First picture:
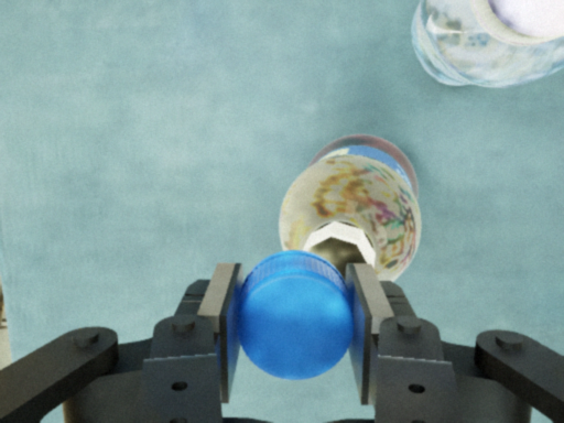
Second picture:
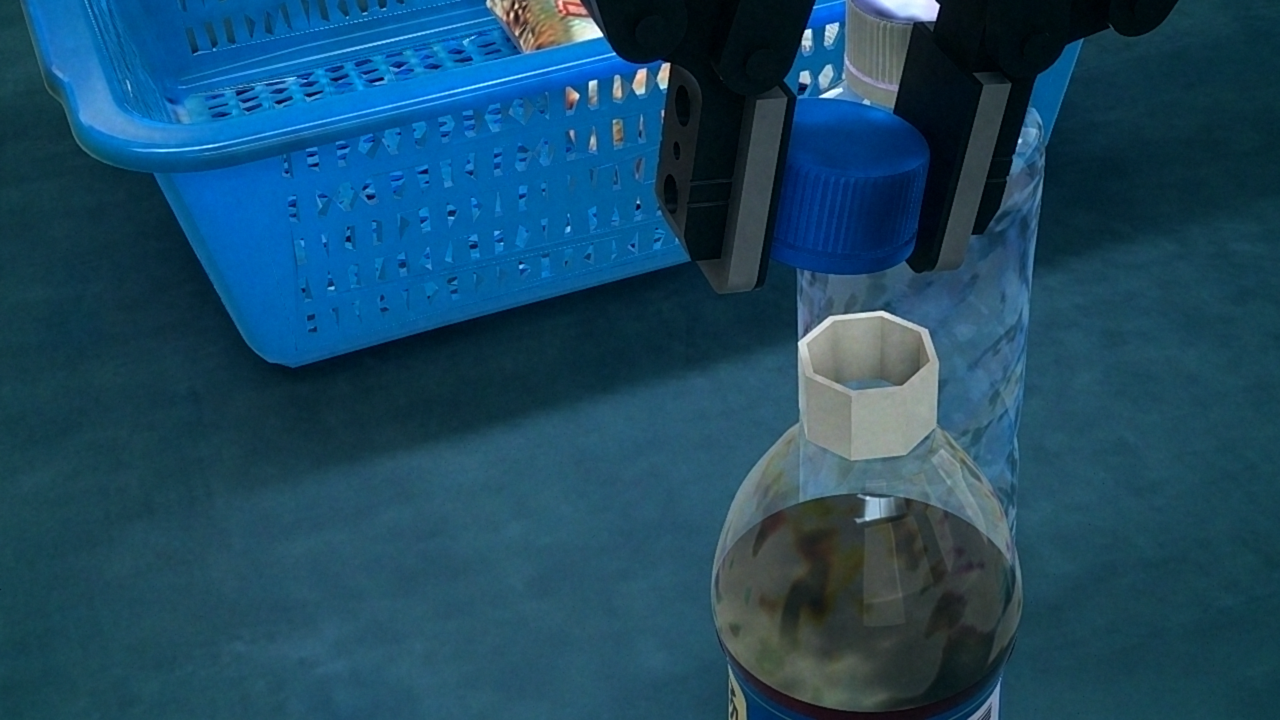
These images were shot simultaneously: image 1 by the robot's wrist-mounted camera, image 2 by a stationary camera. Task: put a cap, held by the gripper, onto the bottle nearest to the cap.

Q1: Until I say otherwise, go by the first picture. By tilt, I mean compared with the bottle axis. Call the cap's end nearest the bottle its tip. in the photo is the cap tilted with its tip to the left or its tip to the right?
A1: left
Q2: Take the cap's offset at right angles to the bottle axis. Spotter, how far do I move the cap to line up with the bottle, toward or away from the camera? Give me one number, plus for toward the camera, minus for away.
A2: +3.1 mm
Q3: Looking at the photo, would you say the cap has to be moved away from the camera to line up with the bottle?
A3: No
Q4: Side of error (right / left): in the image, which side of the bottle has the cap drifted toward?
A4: Left
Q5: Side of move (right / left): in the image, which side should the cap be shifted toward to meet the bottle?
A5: Right
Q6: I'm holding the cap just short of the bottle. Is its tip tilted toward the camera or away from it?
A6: Away from the camera.
